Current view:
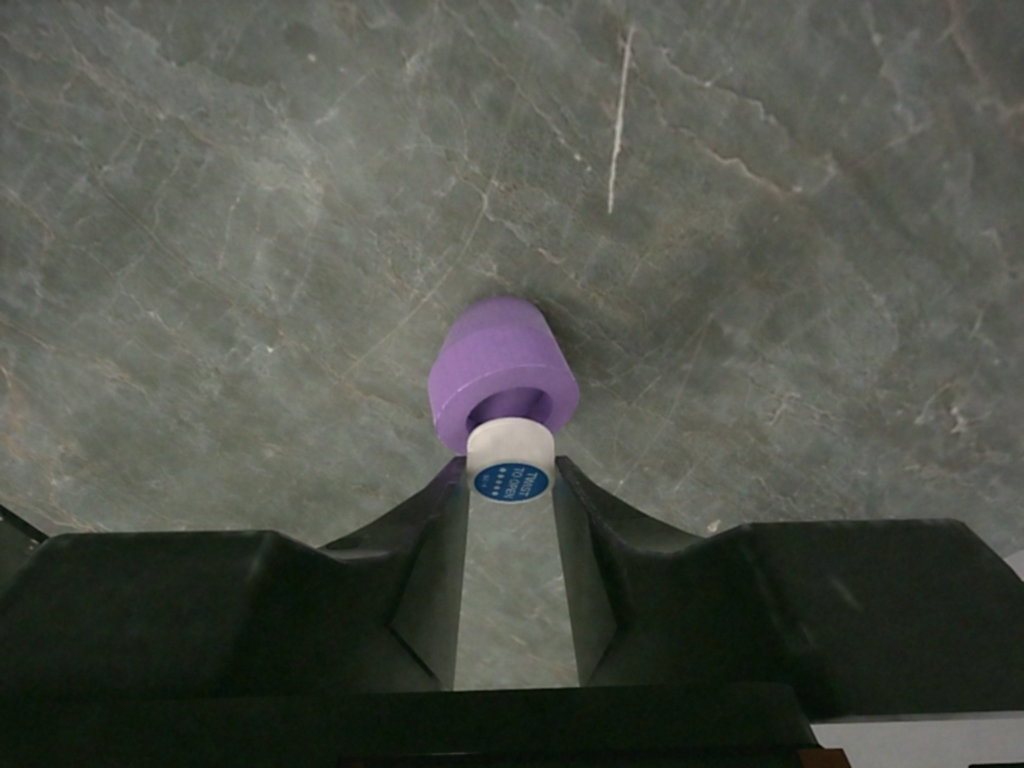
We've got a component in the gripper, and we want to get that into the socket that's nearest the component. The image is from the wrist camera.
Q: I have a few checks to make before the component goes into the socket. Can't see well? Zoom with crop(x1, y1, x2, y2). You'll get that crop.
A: crop(400, 350, 600, 550)
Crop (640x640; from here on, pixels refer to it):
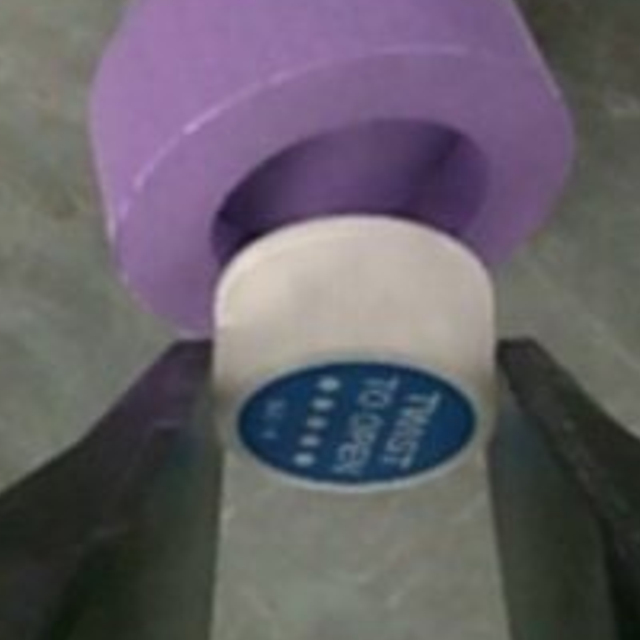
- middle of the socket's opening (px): (352, 214)
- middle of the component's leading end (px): (354, 302)
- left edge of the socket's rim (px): (213, 260)
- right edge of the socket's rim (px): (489, 168)
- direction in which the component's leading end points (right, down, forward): [-0.02, -0.72, 0.69]
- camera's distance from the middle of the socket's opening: 14.8 cm
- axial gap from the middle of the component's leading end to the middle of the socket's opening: 9 mm
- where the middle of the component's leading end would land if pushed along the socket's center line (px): (334, 240)
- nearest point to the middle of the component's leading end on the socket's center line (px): (373, 277)
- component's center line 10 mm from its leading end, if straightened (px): (379, 380)
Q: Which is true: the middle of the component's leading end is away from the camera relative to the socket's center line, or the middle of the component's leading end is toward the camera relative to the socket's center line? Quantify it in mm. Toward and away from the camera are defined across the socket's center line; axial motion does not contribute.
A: 4 mm away
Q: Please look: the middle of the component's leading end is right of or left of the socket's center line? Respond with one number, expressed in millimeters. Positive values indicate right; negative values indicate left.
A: -3
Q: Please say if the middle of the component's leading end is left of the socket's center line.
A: yes
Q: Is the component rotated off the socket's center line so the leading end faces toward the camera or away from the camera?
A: away
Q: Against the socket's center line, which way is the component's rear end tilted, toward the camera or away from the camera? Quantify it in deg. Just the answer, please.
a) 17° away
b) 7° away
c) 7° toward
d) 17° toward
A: c
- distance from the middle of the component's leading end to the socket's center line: 5 mm
